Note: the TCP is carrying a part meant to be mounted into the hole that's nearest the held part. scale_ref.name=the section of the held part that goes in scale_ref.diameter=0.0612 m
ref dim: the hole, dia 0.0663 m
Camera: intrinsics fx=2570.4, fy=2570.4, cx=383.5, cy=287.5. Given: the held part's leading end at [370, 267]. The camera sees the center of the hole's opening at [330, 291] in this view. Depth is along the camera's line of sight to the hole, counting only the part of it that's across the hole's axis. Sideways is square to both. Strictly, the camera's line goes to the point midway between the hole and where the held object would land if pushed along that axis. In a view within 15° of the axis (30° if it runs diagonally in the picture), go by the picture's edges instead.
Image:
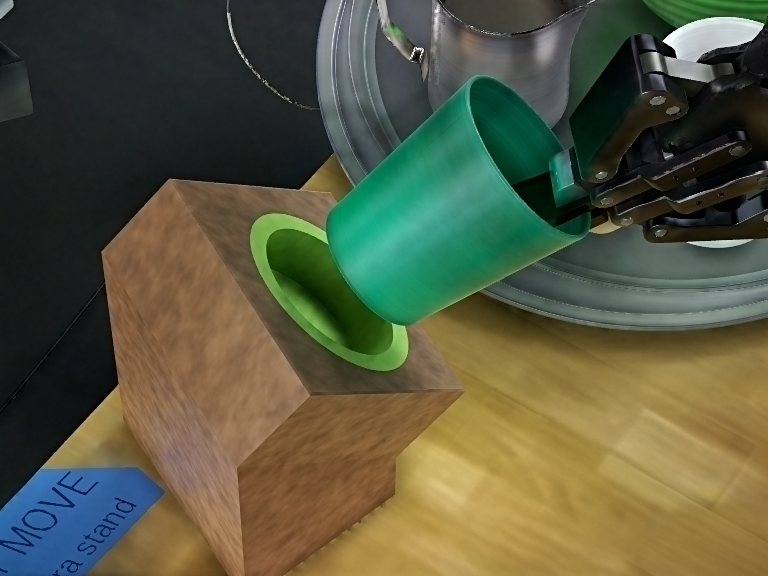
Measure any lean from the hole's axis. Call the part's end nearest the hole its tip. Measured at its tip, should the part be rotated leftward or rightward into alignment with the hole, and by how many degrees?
Rightward, 9.1°
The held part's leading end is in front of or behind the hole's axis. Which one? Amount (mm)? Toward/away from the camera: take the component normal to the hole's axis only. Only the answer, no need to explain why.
3.0 mm in front
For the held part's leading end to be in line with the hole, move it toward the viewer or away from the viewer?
Away
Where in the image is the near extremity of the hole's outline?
[304, 317]
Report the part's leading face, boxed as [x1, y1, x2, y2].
[323, 209, 416, 327]
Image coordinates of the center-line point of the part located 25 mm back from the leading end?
[417, 234]
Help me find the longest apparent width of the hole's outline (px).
164
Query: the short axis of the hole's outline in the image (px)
71
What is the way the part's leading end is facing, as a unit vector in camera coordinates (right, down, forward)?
[-0.75, 0.52, 0.41]
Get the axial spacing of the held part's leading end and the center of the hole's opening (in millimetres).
21.2
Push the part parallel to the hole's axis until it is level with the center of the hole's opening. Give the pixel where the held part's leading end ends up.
[336, 301]
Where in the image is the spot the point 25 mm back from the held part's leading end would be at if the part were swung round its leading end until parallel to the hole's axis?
[410, 227]
